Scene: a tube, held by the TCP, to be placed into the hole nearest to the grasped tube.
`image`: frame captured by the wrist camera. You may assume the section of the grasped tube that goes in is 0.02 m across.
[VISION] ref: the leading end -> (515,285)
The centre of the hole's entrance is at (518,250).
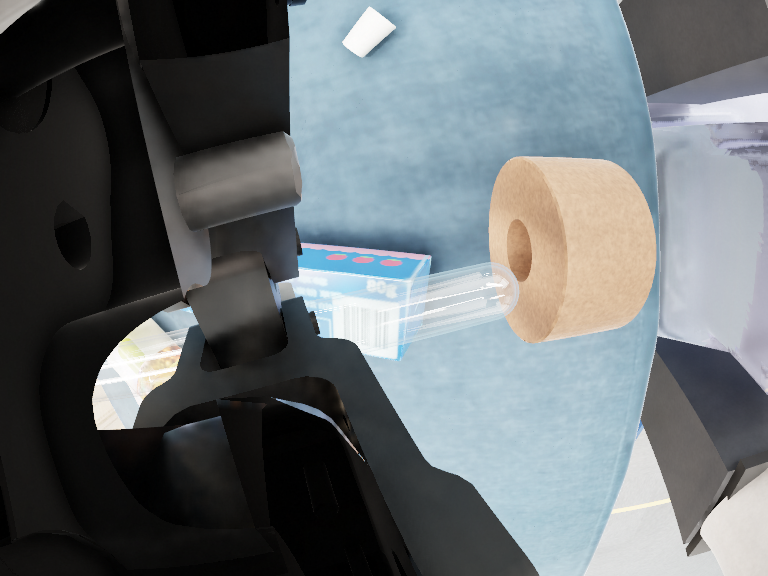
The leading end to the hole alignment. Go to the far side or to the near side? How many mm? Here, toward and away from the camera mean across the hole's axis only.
near side, 3.5 mm
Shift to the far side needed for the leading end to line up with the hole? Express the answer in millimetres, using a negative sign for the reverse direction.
-3.5
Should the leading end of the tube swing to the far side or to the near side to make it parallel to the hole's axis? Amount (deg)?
near side, 7 degrees
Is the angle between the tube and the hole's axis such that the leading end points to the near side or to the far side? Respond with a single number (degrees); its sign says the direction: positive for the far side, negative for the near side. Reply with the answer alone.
7
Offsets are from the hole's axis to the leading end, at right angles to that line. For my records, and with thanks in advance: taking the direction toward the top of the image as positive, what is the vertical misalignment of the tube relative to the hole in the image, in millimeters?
-11.9 mm
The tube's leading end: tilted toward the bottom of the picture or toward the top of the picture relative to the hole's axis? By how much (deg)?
up, 7 degrees
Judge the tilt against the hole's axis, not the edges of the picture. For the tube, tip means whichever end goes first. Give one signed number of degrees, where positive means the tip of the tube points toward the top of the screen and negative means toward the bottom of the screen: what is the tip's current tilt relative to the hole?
7
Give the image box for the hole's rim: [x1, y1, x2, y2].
[506, 219, 531, 282]
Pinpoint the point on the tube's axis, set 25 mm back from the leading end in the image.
(450,301)
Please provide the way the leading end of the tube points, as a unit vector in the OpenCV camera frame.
[0.97, -0.21, 0.13]
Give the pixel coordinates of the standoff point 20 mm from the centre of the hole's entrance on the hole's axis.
(463,255)
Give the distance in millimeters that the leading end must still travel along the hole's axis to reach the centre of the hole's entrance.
1.1 mm
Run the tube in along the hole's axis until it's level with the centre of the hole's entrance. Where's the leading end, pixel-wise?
(517,284)
